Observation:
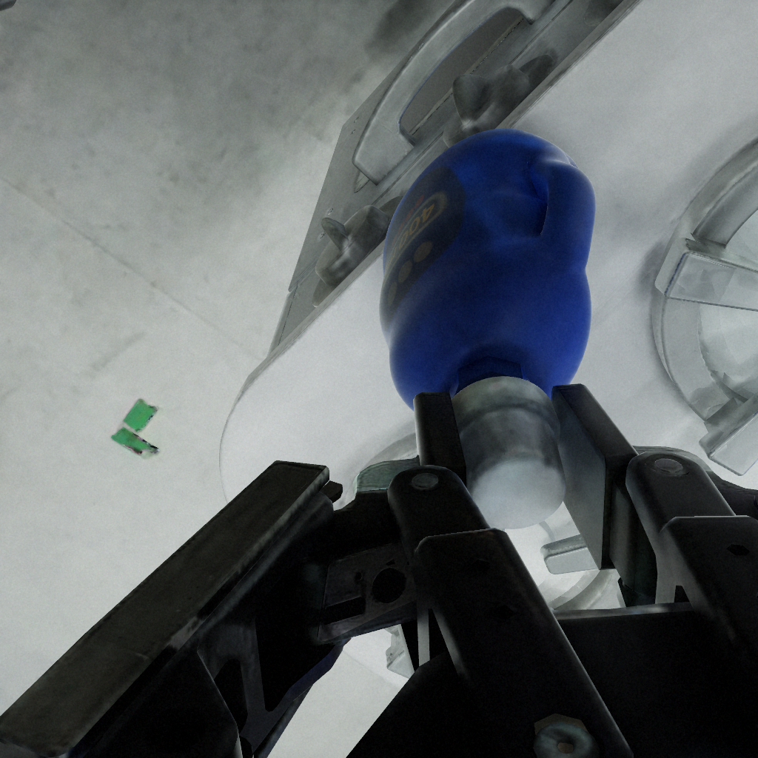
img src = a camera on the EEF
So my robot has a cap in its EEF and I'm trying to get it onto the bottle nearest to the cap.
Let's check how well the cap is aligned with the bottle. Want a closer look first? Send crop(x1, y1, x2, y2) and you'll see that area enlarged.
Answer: crop(380, 320, 620, 560)
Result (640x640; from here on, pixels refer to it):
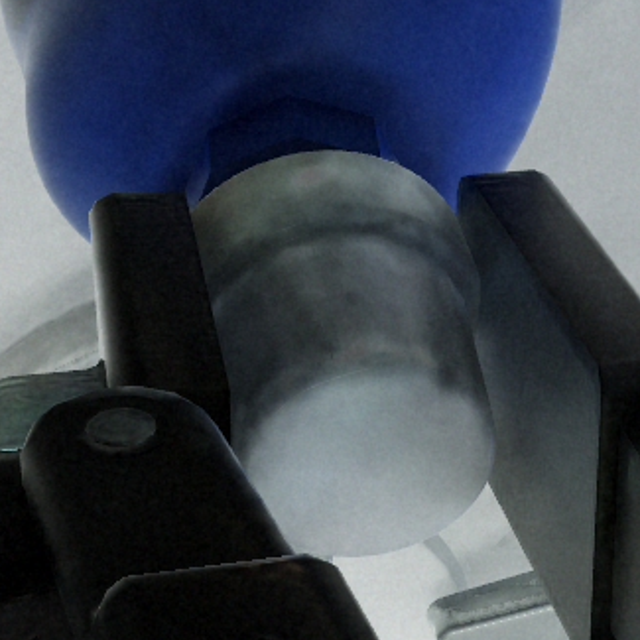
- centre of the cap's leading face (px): (312, 274)
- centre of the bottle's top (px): (299, 236)
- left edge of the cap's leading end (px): (160, 299)
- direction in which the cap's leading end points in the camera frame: [-0.05, -0.53, 0.85]
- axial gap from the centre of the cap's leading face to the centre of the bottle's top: 0.80 cm
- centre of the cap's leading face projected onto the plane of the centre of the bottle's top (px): (305, 218)
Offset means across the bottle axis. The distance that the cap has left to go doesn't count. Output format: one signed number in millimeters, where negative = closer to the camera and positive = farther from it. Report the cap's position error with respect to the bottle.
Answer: -1.7
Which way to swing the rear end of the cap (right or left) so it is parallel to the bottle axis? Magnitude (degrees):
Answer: left, 6°
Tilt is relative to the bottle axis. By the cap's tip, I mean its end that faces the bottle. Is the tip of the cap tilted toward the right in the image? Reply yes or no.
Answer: no
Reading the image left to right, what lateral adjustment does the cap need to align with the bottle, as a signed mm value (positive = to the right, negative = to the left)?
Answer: -0.7 mm
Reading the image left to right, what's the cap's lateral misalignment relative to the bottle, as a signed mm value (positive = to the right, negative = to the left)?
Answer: +0.7 mm
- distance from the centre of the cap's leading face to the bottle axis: 0.18 cm
